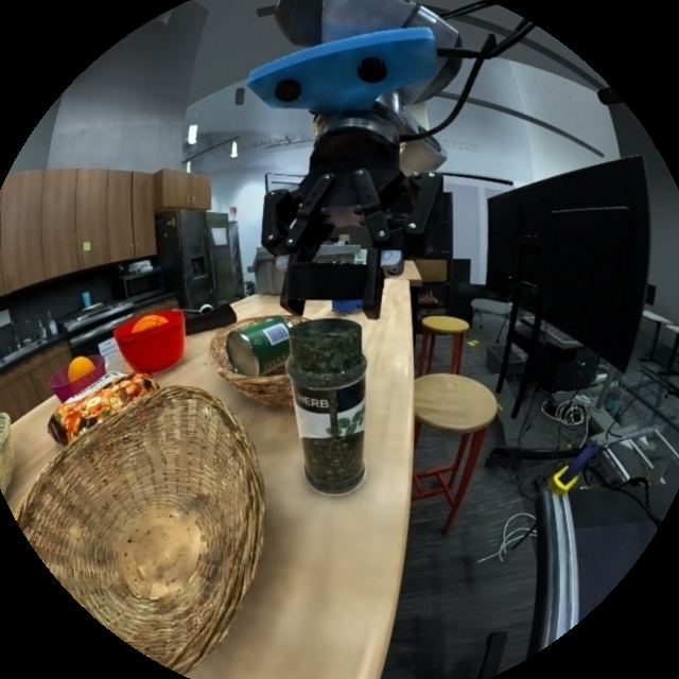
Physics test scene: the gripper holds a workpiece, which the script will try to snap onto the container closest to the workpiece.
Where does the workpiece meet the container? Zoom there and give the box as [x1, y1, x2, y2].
[270, 230, 420, 380]
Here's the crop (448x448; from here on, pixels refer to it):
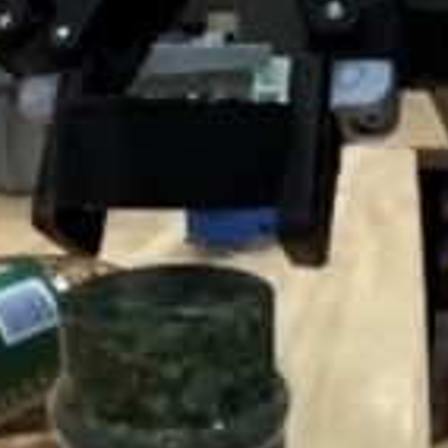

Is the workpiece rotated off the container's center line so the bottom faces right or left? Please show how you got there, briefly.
Bottom at (176, 202)
10 mm back along its center line: (176, 152)
If it were straight, that would be at (174, 152)
The difference has a component of 3.0 px right
At about 5.04 px/mm, that's 3.0 / 5.04 = 0.6 mm
Its top leans asin(0.6 / 10) = 3° that way, so its bottom points left
Answer: left

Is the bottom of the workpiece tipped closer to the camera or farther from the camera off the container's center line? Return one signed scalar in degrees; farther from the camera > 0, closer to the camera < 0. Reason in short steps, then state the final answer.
If it were straight, the workpiece would be seen about 79° from end-on
It's seen about 87° from end-on
Its top leans 87 - 79 = 8° farther from the camera, so its bottom points closer to the camera
Answer: -8

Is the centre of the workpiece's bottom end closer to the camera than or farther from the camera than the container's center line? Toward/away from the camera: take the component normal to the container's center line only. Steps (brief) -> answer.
Bottom at (176, 202), container at (165, 294)
Gap along the axis ≈ 14.6 mm
Pushed straight on, it lands at (180, 272)
Its miss has a component of 21.7 px farther from the camera
Scale that way ≈ 1.54 px/mm
Offset = 21.7 / 1.54 = 14.1 mm
Answer: farther

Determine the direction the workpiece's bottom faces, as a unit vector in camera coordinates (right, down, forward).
[-0.01, 0.98, 0.22]

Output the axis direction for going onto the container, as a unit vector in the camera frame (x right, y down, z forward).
[0.04, 0.93, 0.36]

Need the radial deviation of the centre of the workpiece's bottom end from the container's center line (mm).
14.5 mm
